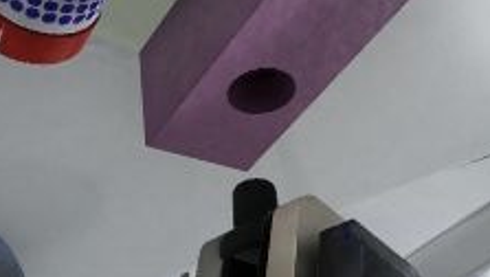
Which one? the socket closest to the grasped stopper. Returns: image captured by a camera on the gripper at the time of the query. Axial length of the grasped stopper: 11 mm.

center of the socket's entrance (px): (261, 92)
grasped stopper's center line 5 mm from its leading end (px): (256, 219)
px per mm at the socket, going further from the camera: 4.1
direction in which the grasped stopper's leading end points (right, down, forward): [-0.10, -0.78, 0.61]
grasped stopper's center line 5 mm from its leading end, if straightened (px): (259, 217)
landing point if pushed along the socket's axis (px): (234, 81)
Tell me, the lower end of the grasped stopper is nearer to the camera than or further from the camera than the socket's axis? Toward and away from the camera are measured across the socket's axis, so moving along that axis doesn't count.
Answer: nearer
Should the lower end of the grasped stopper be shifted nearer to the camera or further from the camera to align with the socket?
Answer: further
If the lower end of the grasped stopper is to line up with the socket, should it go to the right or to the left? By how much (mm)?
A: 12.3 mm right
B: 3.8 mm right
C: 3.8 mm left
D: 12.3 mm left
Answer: B
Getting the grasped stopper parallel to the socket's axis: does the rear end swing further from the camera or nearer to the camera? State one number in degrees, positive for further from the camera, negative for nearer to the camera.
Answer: -4
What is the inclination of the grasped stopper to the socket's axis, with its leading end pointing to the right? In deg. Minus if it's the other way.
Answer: 4
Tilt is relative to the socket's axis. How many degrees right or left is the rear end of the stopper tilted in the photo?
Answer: 4° left.
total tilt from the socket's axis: 6°
